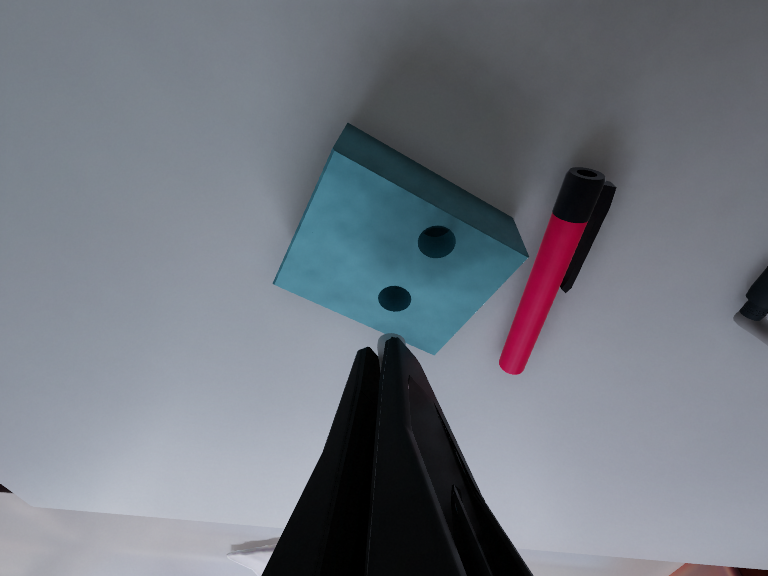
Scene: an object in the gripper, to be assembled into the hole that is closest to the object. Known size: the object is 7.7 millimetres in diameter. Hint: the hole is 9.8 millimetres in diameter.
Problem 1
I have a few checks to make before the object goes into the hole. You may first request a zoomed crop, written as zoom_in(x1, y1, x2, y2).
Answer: zoom_in(350, 270, 450, 370)
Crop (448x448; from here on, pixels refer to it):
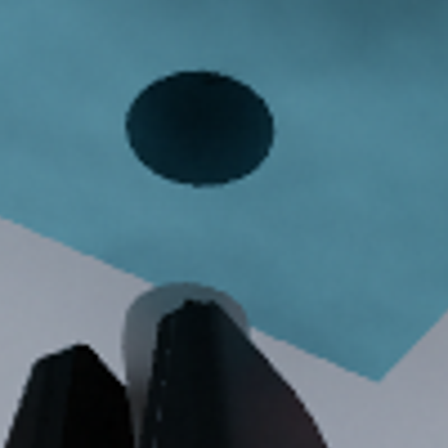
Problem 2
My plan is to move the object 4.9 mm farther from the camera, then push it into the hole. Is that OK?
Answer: Not yet. That move goes the wrong way. Move the object 4.9 mm closer to the camera. Then guide it straight in.
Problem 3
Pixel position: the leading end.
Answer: (186,326)
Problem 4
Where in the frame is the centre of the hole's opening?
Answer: (199,130)
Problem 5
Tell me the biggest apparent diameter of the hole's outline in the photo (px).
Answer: 150
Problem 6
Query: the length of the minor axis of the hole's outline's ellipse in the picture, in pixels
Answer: 115
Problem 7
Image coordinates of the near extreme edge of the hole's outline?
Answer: (205,70)
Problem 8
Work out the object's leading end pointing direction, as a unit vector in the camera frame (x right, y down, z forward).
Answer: [0.07, -0.63, 0.77]
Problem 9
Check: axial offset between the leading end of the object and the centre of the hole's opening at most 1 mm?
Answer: no
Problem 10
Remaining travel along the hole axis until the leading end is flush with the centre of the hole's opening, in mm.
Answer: 13.1 mm
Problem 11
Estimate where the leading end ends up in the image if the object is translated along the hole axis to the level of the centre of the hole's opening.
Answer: (198,186)
